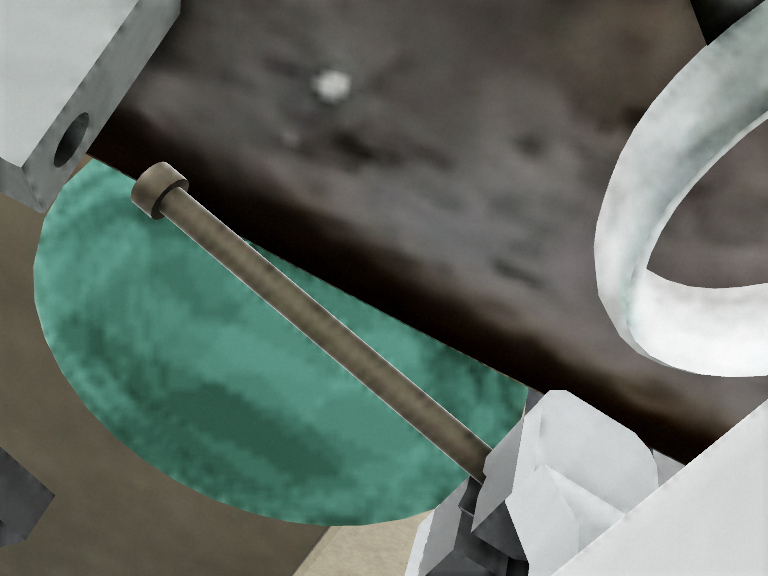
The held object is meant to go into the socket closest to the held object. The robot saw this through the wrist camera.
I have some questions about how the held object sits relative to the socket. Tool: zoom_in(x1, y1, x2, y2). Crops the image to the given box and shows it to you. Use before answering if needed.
zoom_in(0, 20, 350, 370)
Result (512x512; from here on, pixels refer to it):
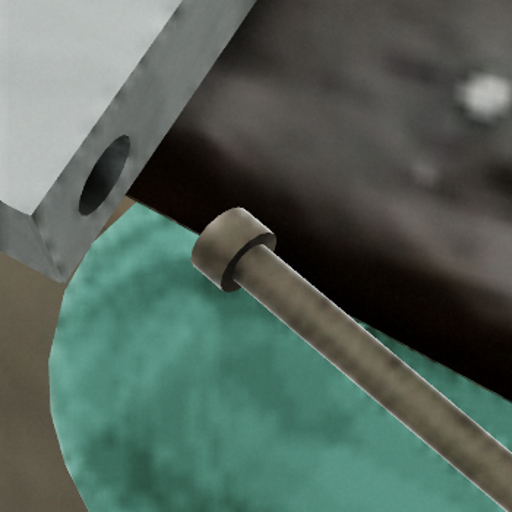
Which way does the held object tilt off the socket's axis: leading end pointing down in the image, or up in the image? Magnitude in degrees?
Up, 11 deg
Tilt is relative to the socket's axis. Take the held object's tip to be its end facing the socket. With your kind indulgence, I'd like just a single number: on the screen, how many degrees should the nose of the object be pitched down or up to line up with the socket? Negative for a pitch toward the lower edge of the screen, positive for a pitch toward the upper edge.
-11°
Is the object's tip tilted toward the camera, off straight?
No.
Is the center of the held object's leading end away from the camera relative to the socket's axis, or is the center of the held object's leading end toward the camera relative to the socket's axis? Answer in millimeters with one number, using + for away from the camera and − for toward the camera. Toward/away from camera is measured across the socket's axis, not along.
+9.1
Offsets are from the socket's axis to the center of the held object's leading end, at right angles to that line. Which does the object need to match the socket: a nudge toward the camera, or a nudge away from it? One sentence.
It needs a nudge toward the camera.
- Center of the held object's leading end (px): (219, 237)
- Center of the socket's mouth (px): (104, 175)
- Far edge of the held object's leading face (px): (232, 246)
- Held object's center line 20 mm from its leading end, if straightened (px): (389, 331)
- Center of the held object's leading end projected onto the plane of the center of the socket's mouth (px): (128, 187)
